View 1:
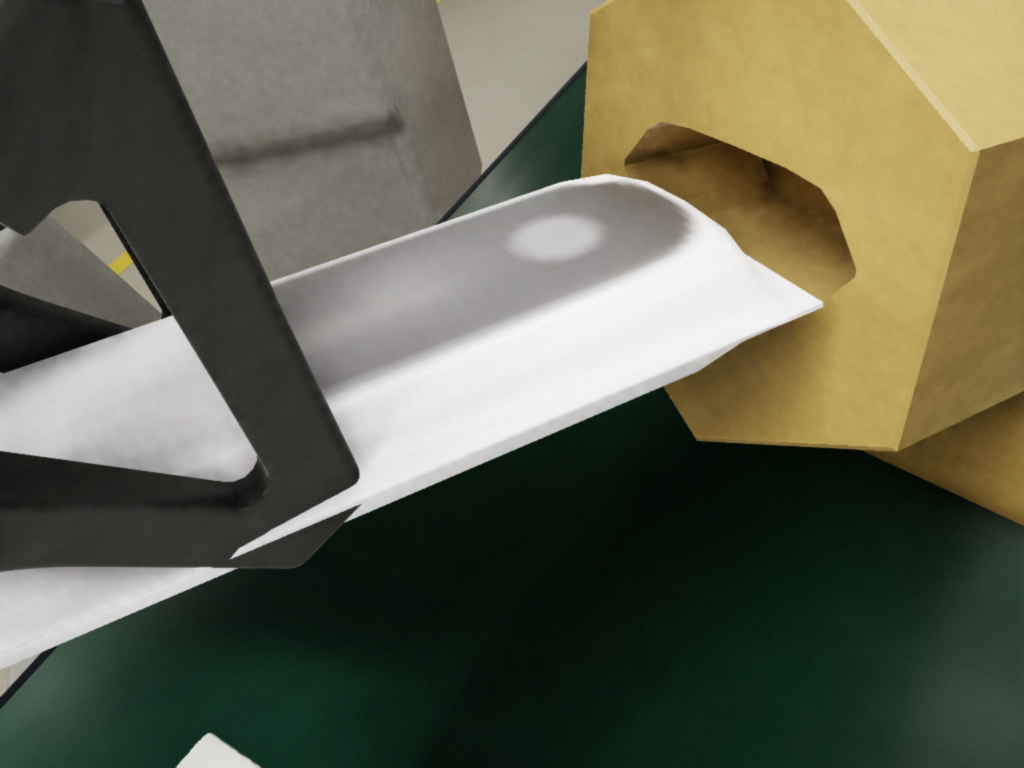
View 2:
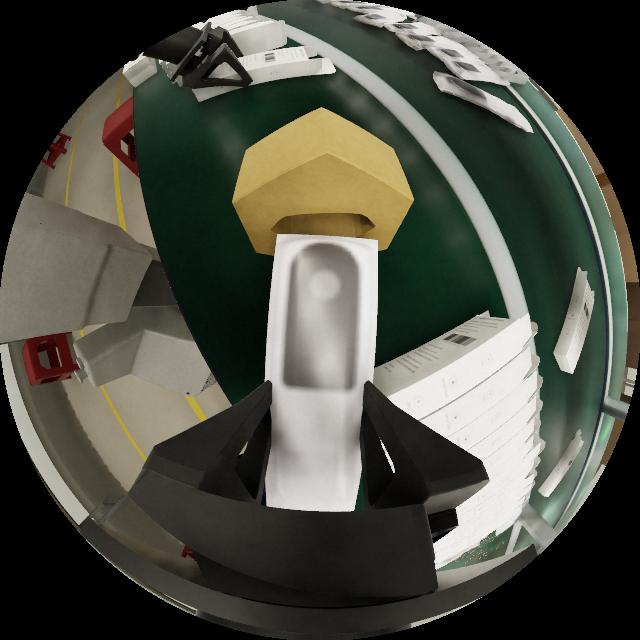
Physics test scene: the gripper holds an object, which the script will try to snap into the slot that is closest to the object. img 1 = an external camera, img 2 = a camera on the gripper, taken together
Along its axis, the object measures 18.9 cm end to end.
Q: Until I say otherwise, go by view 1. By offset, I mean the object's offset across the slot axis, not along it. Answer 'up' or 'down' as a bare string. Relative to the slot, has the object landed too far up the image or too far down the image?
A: down
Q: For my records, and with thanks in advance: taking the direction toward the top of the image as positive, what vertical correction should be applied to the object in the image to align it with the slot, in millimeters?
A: +3.4 mm
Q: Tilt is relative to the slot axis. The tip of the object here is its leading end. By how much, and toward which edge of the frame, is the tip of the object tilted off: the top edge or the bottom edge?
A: 4° toward the top edge
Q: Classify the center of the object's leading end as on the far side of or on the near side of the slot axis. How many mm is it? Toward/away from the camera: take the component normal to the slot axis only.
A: Near side, 0.2 mm
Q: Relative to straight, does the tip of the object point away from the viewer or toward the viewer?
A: toward
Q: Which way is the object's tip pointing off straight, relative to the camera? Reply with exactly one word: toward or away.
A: toward
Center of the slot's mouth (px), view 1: (726, 211)
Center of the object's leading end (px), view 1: (714, 236)
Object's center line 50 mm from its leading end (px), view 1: (446, 339)
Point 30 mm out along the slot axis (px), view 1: (585, 252)
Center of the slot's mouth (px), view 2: (323, 226)
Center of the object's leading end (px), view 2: (327, 236)
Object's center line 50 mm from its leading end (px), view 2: (321, 330)
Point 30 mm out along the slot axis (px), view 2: (326, 277)
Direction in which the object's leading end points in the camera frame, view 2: [0.06, -1.00, 0.07]
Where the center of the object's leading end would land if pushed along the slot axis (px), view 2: (327, 229)
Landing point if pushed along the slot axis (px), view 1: (733, 231)
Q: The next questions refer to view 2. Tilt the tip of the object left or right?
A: Left
